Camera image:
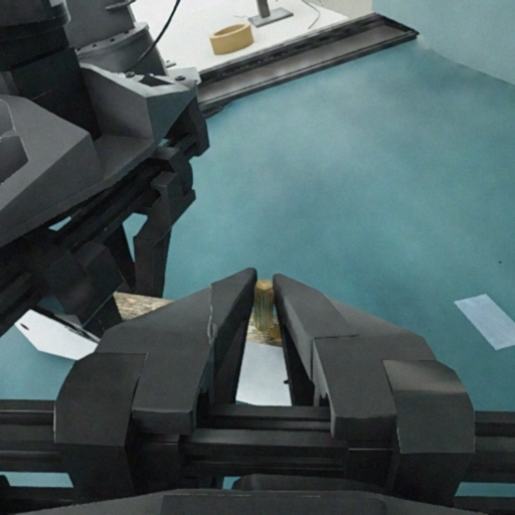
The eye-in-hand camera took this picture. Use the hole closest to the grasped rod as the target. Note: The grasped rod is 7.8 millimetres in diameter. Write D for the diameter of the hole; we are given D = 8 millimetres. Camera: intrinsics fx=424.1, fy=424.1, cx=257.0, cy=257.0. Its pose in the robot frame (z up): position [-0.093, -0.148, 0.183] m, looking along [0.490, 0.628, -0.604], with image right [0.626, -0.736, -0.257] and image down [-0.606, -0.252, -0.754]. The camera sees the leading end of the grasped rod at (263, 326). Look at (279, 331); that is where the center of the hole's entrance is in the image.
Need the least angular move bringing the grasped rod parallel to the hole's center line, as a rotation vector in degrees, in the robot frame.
[-13, -9, 0]
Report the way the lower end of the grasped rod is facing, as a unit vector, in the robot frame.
[-0.15, 0.23, -0.96]
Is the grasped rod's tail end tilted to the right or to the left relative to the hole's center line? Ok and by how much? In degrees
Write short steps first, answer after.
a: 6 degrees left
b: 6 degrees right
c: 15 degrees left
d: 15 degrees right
Lower end at (263, 326)
20 mm back along its center line: (264, 292)
If it were straight, that would be at (250, 292)
The difference has a component of 13.5 px to the right
At about 2.62 px/mm, that's 13.5 / 2.62 = 5.2 mm
Its tail end leans asin(5.2 / 20) = 15° that way, so its lower end points to the left
Answer: d
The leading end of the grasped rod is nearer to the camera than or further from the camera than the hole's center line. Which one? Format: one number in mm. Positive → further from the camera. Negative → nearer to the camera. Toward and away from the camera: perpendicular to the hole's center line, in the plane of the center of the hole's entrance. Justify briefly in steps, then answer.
Lower end at (263, 326), hole at (279, 331)
Gap along the axis ≈ 1.5 mm
Pushed straight in, it lands at (263, 329)
Its miss has a component of 7.0 px further from the camera
Scale that way ≈ 1.81 px/mm
Offset = 7.0 / 1.81 = 3.9 mm
Answer: 3.9
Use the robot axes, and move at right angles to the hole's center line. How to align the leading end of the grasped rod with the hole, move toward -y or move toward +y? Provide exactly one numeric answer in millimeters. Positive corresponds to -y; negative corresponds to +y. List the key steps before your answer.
Move to the right ≈ 5.9 mm, along [0.81, -0.59, 0.00]
Move further from the camera ≈ -3.9 mm, along [0.59, 0.81, 0.00]
y: 5.9 × -0.59 + -3.9 × 0.81 = -6.6 mm
Answer: 6.6
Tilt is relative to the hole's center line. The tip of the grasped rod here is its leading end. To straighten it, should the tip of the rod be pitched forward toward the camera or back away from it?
The tip should be pitched forward toward the camera.
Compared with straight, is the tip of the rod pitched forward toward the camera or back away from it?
The tip is pitched back away from the camera.
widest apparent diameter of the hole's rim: 20 px
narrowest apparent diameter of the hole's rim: 15 px
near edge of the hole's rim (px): (282, 338)
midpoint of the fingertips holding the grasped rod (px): (264, 281)
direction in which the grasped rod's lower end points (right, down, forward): [-0.02, 0.76, 0.65]
